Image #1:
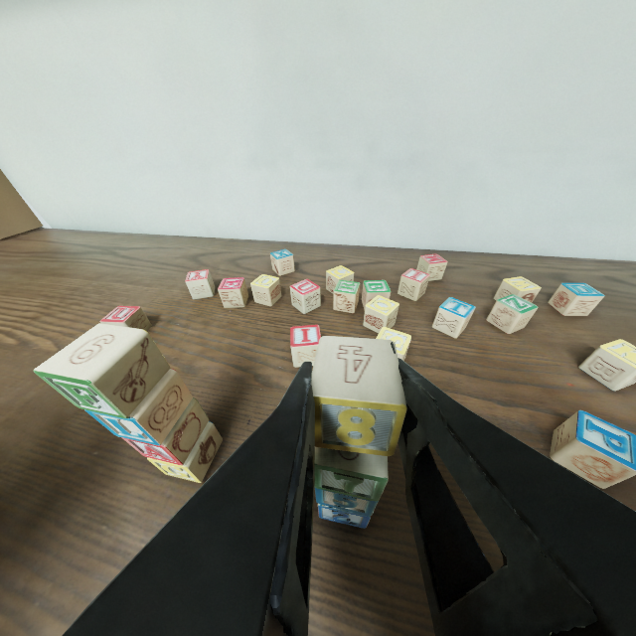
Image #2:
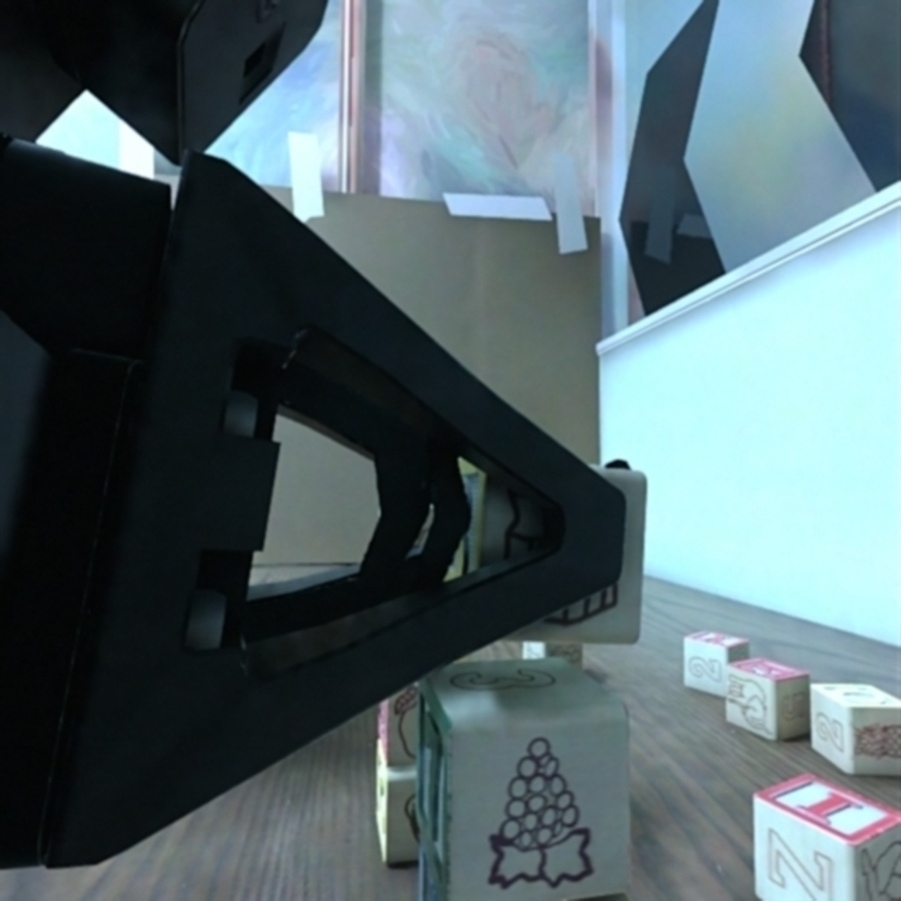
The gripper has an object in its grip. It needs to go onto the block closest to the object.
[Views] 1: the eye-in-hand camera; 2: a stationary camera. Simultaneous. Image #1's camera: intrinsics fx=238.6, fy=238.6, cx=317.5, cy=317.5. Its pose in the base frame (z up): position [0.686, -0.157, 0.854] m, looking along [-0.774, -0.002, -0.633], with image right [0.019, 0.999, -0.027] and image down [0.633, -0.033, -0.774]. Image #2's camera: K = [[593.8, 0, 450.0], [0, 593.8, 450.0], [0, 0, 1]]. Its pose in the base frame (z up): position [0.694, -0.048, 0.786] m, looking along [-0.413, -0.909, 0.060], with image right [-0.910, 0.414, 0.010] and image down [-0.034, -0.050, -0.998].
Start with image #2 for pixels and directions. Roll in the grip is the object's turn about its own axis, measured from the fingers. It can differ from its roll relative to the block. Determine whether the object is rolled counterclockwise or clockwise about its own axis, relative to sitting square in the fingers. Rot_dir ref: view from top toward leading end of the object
Clockwise

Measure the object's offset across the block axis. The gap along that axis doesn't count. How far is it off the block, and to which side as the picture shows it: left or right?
2.0 mm to the right

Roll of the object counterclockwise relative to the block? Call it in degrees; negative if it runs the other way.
3

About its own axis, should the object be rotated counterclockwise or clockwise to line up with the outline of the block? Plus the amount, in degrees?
3 degrees clockwise

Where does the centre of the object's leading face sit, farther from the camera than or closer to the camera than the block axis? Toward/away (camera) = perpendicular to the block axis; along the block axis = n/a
Farther

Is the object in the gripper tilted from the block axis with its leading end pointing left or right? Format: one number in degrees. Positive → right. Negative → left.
-4

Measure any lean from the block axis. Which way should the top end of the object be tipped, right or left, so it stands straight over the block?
It should be tipped left.

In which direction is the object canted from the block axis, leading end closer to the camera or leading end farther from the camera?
Closer

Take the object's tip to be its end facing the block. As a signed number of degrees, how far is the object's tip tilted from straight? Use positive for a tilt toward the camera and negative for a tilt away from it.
+3°
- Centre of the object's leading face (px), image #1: (352,415)
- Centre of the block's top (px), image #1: (352,432)
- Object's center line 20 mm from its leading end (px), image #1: (354,383)
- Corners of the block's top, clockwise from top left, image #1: (325,396), (386,405), (387,479), (311,463)
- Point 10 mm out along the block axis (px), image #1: (353,420)
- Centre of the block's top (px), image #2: (512,680)
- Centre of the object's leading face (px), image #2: (523,627)
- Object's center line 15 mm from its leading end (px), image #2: (529,545)
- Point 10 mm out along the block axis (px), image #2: (512,624)
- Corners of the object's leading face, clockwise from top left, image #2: (427,609), (562,615), (640,648), (470,643)
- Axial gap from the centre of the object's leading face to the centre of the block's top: 9.3 mm
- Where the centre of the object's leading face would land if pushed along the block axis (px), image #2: (523,678)
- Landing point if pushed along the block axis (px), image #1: (351,426)
